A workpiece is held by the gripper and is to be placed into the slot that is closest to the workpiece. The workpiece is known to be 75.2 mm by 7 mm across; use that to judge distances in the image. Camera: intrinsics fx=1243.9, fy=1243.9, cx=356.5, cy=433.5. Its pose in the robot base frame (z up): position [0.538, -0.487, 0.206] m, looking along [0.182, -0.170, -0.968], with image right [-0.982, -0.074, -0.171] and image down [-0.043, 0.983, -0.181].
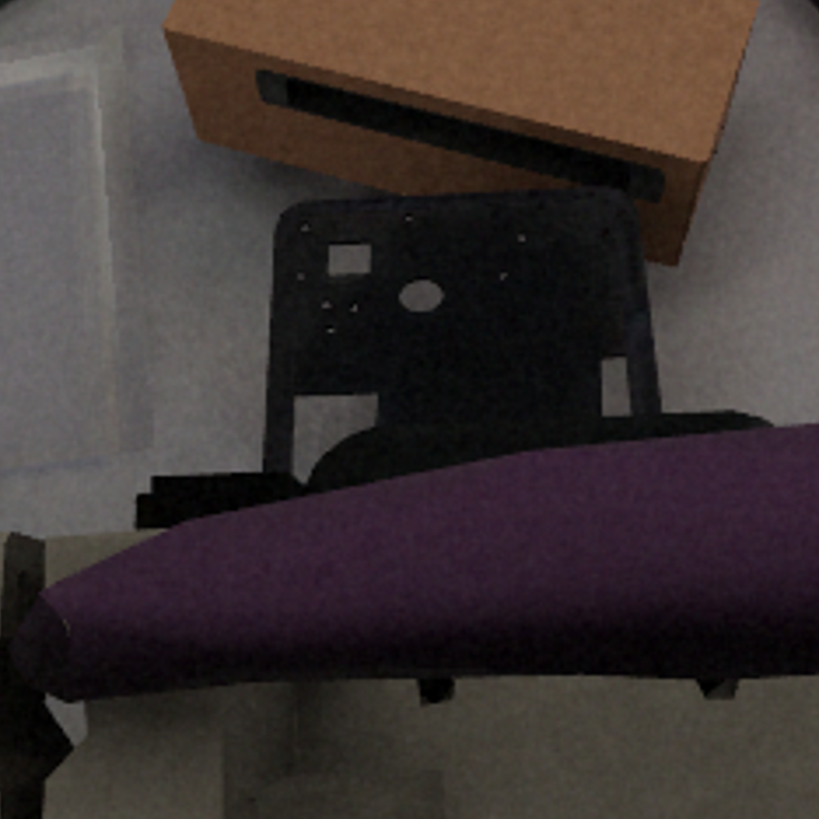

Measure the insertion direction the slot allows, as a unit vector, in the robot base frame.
[-0.25, -0.94, -0.25]

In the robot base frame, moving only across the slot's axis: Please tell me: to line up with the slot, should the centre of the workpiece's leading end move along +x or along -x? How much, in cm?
0.55 cm +x

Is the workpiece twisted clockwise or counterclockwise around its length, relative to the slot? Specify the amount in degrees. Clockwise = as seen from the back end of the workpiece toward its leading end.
1° counterclockwise

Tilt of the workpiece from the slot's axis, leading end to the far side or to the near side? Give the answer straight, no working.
far side

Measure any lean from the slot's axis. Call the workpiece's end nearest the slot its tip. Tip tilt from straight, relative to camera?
9° away from the camera.

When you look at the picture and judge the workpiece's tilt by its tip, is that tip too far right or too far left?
The tip is too far left.

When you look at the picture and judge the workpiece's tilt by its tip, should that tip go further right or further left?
The tip should go further right.

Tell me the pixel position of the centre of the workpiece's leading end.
(453, 199)

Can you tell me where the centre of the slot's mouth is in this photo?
(452, 134)

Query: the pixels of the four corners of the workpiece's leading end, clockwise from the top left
(288, 197), (622, 180), (619, 201), (292, 217)

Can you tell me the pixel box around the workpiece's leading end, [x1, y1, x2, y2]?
[288, 180, 622, 217]

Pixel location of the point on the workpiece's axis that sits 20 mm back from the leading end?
(456, 278)

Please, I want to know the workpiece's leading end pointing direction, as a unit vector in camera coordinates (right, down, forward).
[0.01, -0.89, 0.46]

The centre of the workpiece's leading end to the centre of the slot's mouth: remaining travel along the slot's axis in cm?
1.58 cm

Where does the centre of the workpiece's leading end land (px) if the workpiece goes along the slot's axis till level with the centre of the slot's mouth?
(477, 141)

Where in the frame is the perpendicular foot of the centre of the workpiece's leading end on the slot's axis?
(428, 192)

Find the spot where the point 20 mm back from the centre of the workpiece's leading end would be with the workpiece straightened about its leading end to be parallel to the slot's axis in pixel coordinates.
(421, 277)
